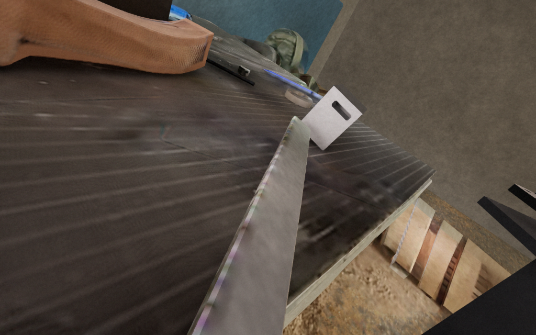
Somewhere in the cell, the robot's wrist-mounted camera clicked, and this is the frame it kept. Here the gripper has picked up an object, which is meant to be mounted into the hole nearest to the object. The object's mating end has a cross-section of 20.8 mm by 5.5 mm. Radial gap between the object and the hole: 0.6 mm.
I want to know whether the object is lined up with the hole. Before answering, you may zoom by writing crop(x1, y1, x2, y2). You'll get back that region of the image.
crop(240, 50, 390, 200)
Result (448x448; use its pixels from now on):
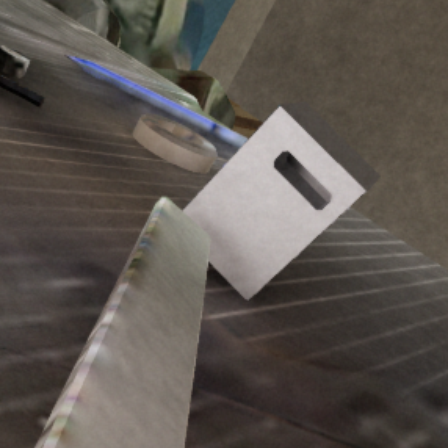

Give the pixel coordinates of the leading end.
[183, 221]

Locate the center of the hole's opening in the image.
[302, 180]

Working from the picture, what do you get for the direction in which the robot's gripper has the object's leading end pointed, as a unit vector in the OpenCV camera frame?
[0.18, -0.39, 0.90]

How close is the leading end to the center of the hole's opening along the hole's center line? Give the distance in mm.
Can't tell exactly when looking along the axis: roughly 19 to 46 mm. A look from the side would settle it.

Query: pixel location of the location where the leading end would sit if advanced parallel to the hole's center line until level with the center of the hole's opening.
[206, 210]

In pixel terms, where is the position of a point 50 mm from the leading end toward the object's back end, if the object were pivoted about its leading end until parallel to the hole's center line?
[122, 250]

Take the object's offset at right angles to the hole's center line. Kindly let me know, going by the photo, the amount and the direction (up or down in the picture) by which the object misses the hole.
Down, 12 mm

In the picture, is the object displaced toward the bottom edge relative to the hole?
Yes

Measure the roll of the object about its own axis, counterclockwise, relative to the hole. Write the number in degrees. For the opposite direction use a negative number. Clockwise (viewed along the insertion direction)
-0.6

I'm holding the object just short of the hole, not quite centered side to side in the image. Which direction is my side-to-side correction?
Rightward.

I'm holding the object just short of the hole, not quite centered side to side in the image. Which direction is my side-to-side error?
Leftward.

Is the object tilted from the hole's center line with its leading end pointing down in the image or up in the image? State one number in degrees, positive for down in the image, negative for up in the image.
-4.3

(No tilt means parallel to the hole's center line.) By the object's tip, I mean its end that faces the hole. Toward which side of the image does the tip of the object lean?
Left
